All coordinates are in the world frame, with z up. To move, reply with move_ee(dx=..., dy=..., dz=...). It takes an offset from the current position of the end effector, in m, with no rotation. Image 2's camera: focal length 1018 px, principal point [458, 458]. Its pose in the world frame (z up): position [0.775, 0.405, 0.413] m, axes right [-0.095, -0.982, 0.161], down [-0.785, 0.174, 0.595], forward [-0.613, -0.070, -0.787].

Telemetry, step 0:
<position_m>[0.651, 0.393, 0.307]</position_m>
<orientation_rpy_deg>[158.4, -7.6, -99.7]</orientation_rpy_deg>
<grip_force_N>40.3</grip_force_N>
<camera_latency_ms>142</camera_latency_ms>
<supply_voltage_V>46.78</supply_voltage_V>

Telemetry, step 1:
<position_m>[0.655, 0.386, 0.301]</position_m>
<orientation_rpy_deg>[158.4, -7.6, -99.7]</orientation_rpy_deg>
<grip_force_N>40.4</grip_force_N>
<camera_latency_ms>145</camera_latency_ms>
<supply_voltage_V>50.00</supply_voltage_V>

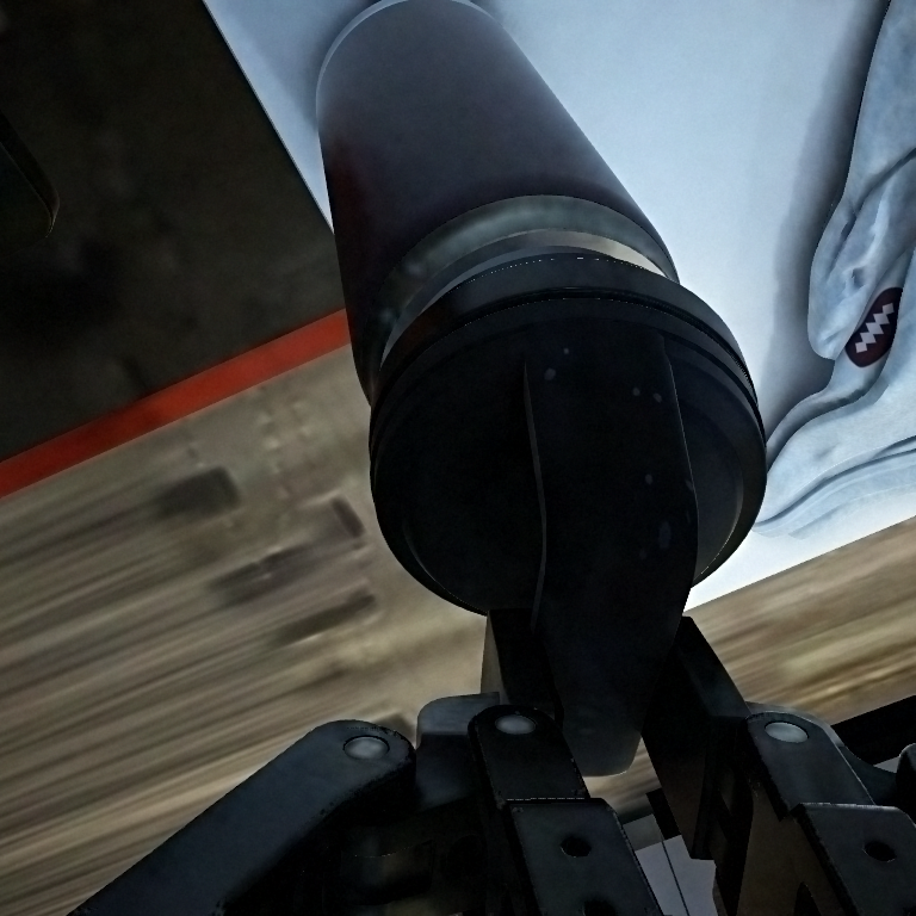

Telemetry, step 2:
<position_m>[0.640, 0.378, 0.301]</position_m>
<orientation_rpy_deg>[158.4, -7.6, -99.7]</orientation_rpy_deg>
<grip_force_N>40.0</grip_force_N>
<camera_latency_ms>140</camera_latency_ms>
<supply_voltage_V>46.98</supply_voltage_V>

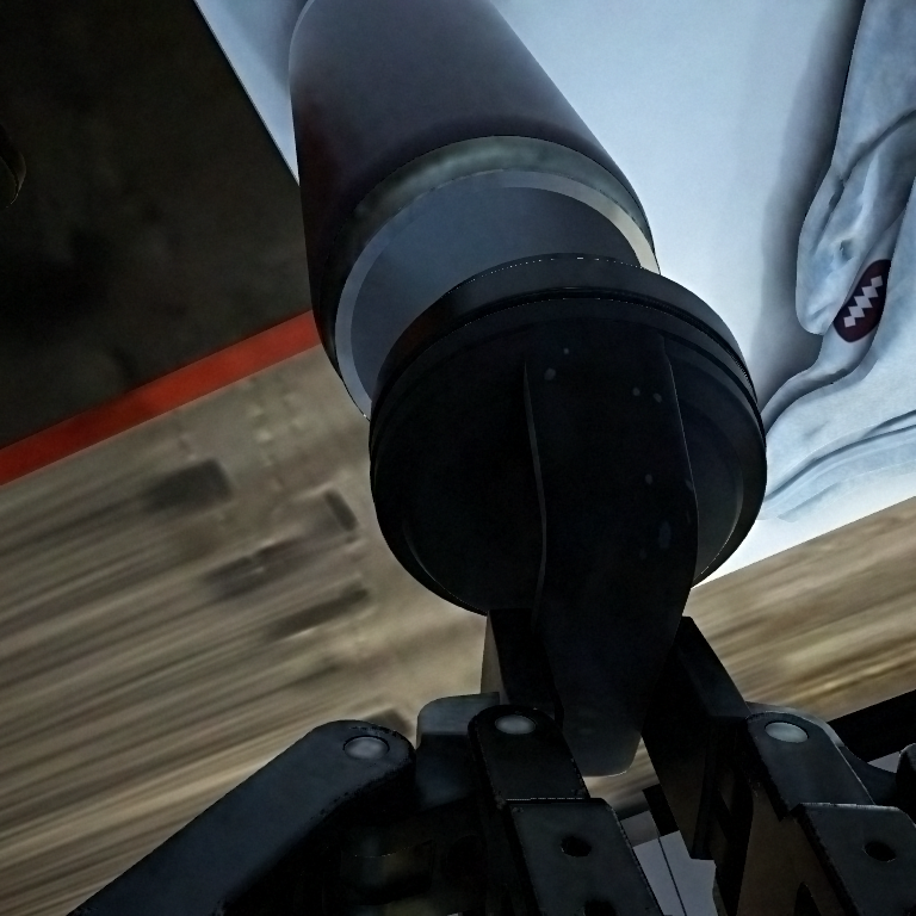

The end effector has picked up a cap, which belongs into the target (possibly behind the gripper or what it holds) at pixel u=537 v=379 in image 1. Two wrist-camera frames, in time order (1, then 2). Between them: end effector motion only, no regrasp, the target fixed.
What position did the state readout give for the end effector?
[0.640, 0.378, 0.301]
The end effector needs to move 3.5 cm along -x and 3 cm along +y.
move_ee(dx=-0.035, dy=0.030, dz=0.000)
